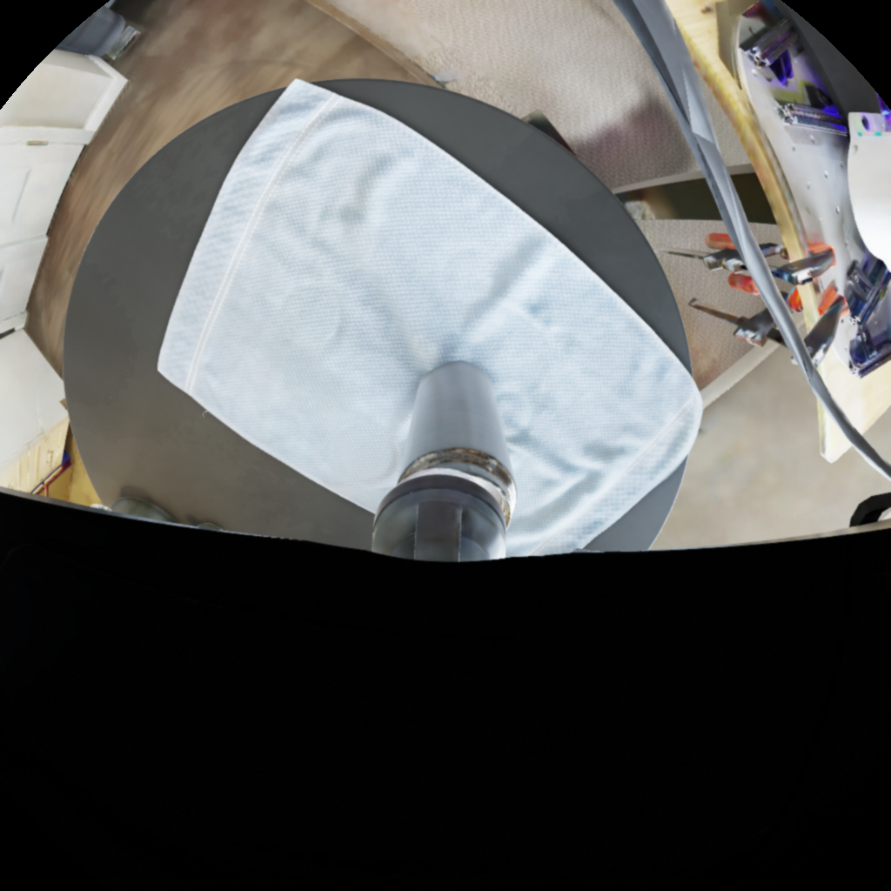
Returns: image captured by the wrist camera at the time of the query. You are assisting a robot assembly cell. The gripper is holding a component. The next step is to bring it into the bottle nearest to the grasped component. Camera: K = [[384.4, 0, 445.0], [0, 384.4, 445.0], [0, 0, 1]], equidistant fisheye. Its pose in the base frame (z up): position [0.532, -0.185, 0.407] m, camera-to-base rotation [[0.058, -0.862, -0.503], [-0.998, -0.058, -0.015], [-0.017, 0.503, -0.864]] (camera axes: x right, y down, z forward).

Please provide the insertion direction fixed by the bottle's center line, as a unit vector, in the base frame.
[0.00, 0.00, -1.00]
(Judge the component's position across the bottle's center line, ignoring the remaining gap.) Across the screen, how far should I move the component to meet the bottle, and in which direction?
10.4 mm to the right
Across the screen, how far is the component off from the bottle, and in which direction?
10.4 mm to the left
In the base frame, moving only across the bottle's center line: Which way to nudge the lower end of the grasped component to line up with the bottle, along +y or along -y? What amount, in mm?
-y, 10.8 mm
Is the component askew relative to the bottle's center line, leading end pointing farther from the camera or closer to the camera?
Farther
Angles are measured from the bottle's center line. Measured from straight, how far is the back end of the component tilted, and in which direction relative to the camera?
5°, toward the camera
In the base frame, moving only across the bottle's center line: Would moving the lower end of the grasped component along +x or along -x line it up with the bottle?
-x
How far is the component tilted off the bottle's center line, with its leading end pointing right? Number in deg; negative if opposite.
0
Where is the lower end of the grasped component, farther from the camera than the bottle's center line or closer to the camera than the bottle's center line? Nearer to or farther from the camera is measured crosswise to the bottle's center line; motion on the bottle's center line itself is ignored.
Closer
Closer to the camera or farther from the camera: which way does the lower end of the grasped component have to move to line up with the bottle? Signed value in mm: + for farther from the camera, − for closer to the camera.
+7.9
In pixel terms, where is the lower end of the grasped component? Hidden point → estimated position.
[440, 513]
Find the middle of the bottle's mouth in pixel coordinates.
[456, 517]
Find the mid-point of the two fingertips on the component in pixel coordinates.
[436, 592]
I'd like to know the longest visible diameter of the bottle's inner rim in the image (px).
105 px
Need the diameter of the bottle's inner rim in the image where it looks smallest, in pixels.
79 px
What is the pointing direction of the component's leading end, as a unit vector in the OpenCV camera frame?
[0.02, -0.43, 0.90]
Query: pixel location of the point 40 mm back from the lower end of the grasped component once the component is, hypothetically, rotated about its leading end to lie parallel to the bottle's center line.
[438, 558]
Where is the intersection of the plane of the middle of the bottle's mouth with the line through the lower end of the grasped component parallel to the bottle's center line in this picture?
[440, 508]
